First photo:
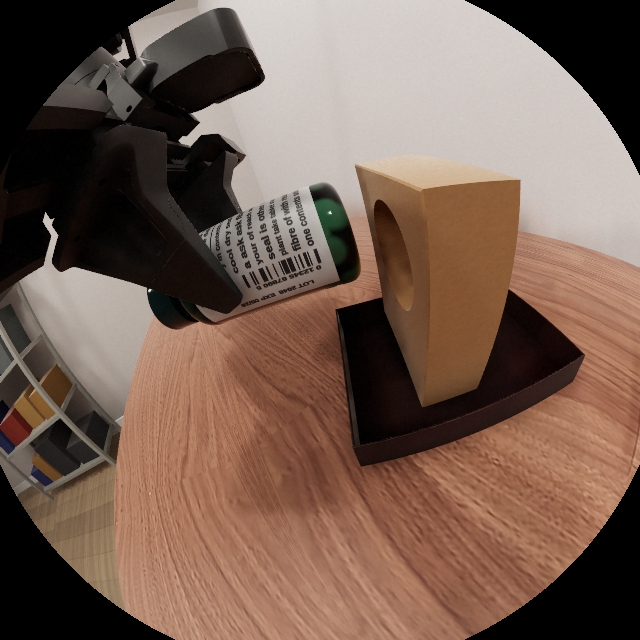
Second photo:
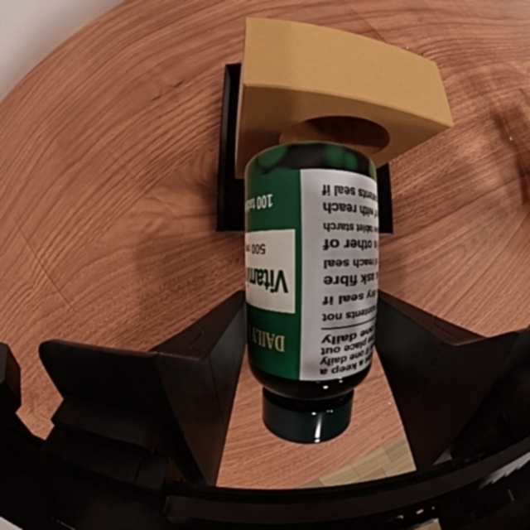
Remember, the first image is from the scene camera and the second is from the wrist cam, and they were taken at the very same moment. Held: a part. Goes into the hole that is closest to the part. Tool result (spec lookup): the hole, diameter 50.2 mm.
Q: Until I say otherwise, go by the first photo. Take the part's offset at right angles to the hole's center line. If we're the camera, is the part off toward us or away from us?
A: away from us
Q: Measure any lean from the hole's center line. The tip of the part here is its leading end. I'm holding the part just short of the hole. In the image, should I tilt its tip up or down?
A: Down
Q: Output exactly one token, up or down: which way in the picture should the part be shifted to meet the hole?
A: down
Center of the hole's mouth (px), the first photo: [391, 255]
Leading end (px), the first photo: [347, 228]
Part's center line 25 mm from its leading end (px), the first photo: [297, 244]
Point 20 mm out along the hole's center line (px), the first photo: [348, 266]
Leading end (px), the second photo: [309, 160]
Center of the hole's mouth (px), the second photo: [334, 142]
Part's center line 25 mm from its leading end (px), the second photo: [311, 224]
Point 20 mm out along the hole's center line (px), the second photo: [337, 184]
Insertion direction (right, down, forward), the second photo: [0.00, -1.00, -0.03]
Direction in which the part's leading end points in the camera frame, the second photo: [-0.01, -1.00, -0.06]
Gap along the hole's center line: 14.7 mm
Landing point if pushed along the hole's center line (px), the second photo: [308, 127]
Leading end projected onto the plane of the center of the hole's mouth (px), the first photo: [377, 220]
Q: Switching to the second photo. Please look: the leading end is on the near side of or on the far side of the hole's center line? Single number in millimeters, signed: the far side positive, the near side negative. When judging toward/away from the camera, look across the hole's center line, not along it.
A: -16.2
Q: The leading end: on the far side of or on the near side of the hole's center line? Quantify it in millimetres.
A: 16.2 mm to the near side
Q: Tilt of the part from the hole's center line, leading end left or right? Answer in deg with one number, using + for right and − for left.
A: 0
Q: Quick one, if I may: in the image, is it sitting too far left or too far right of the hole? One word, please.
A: left
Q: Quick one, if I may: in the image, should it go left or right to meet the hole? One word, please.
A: right
